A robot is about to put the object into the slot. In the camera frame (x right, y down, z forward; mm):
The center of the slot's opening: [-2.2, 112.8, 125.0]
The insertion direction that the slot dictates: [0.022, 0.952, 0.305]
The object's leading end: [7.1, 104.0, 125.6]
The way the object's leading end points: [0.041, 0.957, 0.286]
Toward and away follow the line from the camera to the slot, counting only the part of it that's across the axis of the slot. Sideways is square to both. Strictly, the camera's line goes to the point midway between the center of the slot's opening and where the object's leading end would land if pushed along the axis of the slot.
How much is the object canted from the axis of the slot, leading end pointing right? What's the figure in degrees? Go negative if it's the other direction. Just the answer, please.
1

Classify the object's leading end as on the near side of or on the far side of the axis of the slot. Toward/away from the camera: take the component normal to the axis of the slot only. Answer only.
Far side

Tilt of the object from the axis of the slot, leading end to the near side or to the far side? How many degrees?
Near side, 1 deg

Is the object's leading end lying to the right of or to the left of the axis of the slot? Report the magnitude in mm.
Right, 9.5 mm
